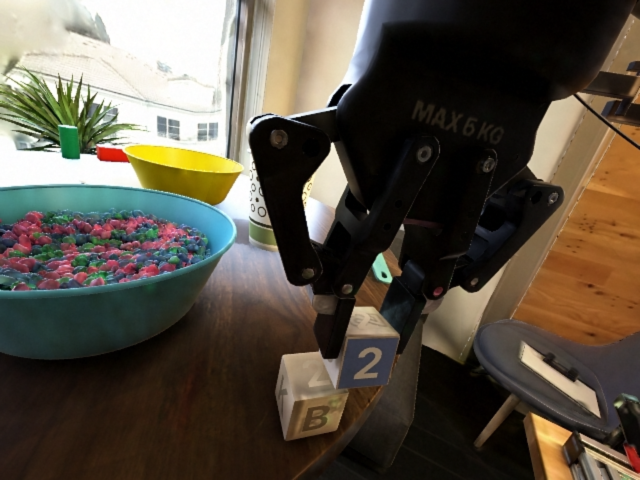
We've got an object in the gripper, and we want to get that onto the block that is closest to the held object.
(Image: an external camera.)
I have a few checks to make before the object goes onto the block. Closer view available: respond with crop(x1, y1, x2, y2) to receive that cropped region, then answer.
crop(240, 260, 460, 480)
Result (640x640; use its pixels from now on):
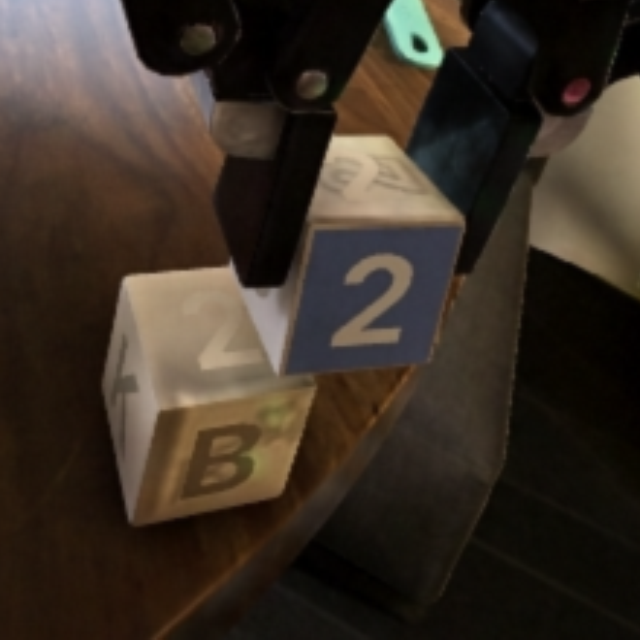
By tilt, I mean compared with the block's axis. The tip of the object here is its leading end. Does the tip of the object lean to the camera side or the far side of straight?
It leans to the camera side, by 7°.
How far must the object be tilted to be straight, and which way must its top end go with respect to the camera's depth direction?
7 degrees, top end toward the camera
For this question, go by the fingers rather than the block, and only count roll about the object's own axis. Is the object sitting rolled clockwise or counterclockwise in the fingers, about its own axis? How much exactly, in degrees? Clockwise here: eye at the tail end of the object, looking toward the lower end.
Clockwise, 1 degree
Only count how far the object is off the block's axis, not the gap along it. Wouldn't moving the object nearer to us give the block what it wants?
Yes
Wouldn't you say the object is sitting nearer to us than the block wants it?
No
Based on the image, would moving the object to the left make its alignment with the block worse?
No
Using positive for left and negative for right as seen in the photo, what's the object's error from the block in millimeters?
-18.1 mm
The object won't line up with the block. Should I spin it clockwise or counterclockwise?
Spin it 4° counterclockwise.
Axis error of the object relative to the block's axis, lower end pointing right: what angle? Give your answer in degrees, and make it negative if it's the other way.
4
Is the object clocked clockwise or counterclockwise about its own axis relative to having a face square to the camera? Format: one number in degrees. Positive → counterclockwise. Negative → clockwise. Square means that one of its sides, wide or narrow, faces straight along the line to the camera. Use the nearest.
31
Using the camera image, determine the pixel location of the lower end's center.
(323, 313)
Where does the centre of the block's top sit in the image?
(216, 326)
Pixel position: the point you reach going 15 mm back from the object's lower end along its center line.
(338, 243)
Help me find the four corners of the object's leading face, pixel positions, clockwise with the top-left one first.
(226, 266), (360, 260), (432, 367), (276, 381)
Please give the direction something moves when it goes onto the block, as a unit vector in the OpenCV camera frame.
[-0.20, 0.91, 0.35]
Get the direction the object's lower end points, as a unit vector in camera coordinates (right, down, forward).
[-0.16, 0.96, 0.23]
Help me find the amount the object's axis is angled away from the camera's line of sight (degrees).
54 degrees
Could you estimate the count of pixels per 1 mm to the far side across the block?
4.3
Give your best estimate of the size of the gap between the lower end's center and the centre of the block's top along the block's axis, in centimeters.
0.40 cm
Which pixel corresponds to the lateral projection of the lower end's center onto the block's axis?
(220, 310)
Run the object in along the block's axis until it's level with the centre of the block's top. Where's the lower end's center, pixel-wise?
(318, 329)
